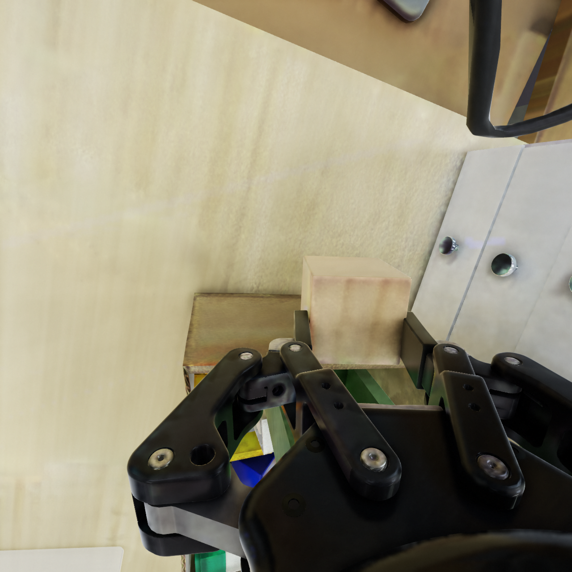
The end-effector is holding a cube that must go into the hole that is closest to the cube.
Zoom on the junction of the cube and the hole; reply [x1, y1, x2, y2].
[210, 210, 460, 460]
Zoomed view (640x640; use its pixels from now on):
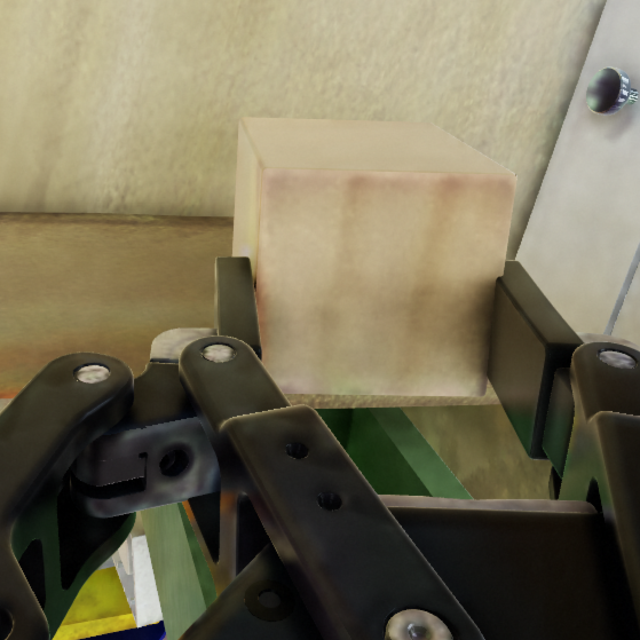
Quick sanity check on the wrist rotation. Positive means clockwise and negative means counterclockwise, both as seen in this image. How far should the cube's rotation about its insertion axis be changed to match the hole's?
-10°
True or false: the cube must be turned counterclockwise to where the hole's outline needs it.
True
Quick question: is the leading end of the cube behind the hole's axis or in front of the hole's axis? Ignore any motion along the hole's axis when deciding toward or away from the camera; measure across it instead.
In front
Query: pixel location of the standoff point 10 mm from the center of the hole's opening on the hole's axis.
[310, 415]
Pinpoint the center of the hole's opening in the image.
[304, 450]
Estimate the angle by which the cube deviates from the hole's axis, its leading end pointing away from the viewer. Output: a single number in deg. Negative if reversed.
0
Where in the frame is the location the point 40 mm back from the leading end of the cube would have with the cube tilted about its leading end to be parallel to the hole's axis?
[368, 170]
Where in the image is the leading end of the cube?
[341, 339]
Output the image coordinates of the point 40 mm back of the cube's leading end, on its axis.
[357, 169]
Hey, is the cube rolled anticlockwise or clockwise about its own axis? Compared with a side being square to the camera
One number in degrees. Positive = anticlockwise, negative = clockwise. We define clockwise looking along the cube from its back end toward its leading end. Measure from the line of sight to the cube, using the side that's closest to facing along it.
14
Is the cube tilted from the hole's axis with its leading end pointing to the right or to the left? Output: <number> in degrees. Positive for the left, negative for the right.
-3
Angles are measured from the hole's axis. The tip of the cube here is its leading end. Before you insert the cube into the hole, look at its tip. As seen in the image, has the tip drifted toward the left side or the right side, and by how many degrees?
The right side, 3 degrees
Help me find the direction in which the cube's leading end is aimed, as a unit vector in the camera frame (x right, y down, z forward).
[-0.03, 0.96, 0.27]
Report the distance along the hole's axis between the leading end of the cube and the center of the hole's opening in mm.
33.5 mm
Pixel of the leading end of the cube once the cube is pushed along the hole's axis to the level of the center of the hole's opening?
[322, 465]
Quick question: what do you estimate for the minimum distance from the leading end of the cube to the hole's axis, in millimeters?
6.4 mm
